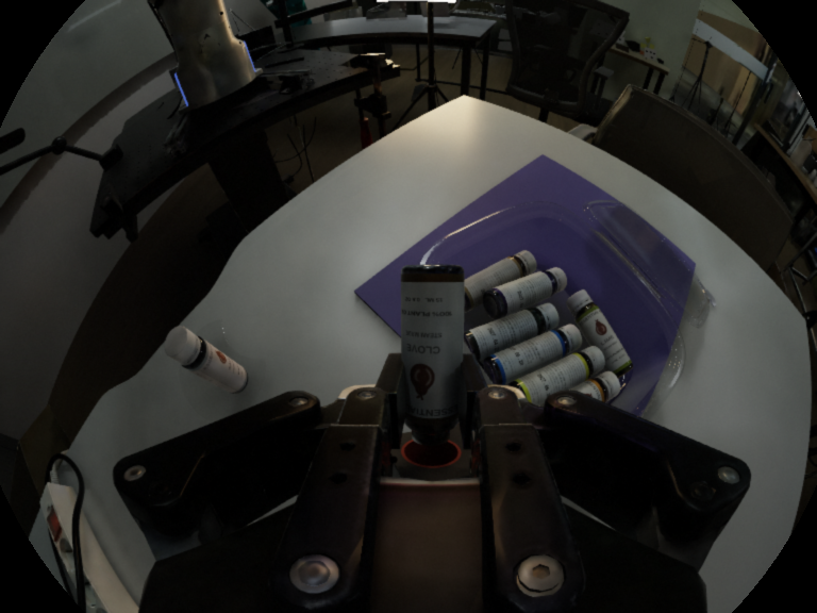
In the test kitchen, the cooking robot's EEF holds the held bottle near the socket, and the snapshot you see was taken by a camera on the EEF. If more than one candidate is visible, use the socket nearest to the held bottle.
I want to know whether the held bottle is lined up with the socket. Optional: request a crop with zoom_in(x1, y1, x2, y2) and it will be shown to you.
zoom_in(230, 200, 570, 540)
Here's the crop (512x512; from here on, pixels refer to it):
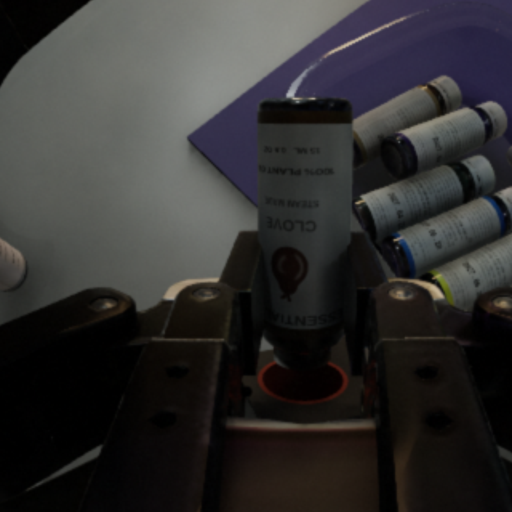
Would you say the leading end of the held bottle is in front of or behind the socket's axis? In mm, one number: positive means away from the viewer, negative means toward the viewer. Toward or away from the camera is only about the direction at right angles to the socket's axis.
-7.4
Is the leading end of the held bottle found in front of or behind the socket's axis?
In front
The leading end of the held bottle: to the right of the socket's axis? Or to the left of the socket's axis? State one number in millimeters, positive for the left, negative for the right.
0.6
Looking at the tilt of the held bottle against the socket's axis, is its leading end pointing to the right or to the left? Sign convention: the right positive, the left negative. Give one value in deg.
1
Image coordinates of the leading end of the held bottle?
x=302, y=356
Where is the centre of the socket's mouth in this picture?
x=302, y=378
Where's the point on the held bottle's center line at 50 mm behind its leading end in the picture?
x=304, y=178
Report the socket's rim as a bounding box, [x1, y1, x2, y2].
[262, 359, 343, 400]
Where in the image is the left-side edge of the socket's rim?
x=262, y=376
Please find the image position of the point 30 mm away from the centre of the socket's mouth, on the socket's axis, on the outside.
x=307, y=288
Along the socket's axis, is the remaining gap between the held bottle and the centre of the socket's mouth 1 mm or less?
No
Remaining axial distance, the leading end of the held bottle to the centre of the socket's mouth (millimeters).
12.3 mm
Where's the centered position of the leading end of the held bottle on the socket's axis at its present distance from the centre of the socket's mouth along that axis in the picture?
x=304, y=343
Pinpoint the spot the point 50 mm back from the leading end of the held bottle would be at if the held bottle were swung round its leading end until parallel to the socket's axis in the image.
x=309, y=178
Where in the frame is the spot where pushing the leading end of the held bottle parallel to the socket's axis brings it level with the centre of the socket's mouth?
x=300, y=391
